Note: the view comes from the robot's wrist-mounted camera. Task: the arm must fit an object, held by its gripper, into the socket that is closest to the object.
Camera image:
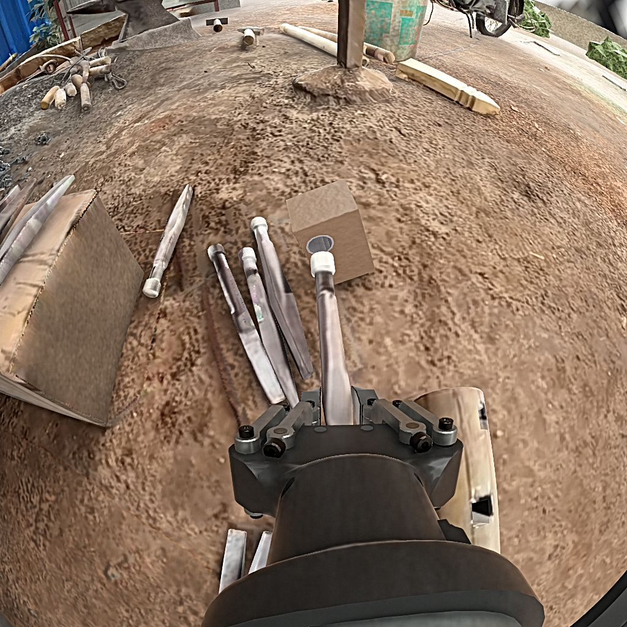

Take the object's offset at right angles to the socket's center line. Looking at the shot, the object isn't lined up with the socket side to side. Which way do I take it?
Right
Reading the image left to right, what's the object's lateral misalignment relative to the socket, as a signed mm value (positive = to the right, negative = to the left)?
-1.6 mm
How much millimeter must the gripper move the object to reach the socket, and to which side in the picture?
1.6 mm to the right
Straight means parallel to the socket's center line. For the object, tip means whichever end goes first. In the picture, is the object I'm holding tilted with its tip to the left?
No
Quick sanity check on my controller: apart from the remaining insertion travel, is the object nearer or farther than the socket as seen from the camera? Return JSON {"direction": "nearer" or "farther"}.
{"direction": "nearer"}
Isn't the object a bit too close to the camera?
Yes
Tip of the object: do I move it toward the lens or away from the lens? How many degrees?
Away from the lens, 2.0°
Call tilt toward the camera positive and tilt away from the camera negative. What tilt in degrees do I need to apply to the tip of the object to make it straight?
-2.0°
